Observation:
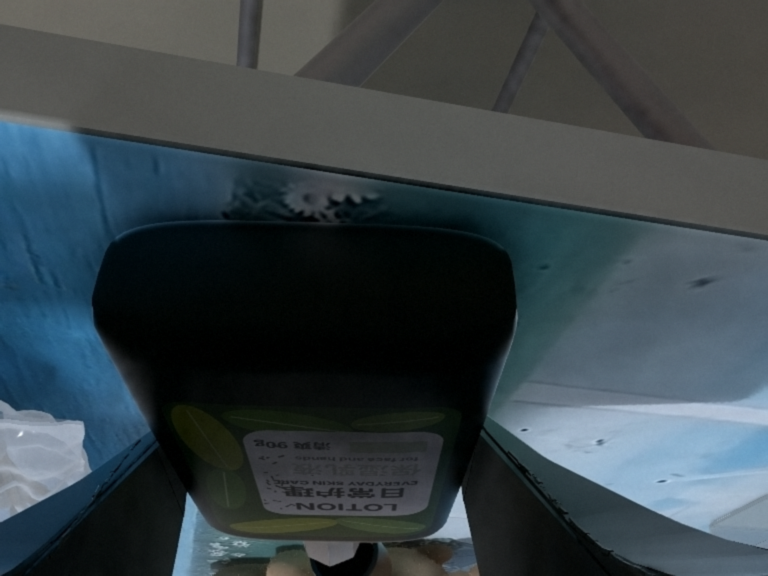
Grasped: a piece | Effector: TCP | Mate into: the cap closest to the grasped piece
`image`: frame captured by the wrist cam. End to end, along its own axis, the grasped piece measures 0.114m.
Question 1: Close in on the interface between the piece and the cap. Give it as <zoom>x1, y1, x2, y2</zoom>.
<zoom>160, 326, 410, 576</zoom>
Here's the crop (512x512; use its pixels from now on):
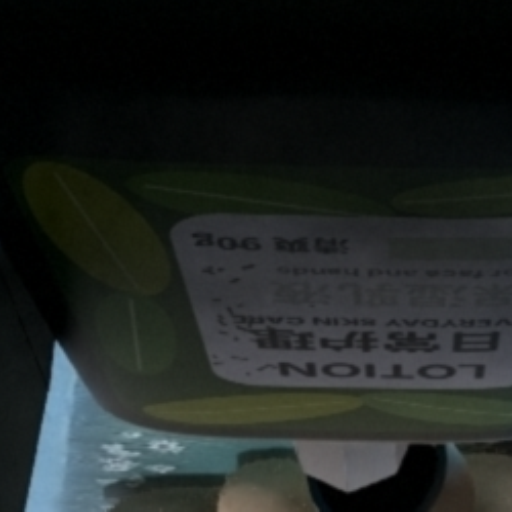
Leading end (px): (351,425)
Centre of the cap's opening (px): (376,462)
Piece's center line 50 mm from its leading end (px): (337,277)
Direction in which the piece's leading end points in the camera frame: [-0.03, 0.58, 0.81]
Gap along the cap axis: 27.3 mm
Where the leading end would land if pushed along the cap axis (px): (396,476)
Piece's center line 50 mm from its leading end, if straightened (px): (236,293)
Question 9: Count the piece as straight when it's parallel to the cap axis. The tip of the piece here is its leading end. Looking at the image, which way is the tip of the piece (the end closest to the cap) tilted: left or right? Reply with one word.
left
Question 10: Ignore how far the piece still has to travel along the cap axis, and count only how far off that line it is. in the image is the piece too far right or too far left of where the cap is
too far right
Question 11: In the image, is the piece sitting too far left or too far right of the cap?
Right
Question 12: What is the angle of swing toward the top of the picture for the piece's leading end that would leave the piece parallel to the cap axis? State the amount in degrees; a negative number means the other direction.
2
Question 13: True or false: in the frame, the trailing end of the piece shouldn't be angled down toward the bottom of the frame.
False
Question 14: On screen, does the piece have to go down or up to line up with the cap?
Up
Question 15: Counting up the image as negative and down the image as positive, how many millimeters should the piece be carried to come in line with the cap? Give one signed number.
-2.1 mm
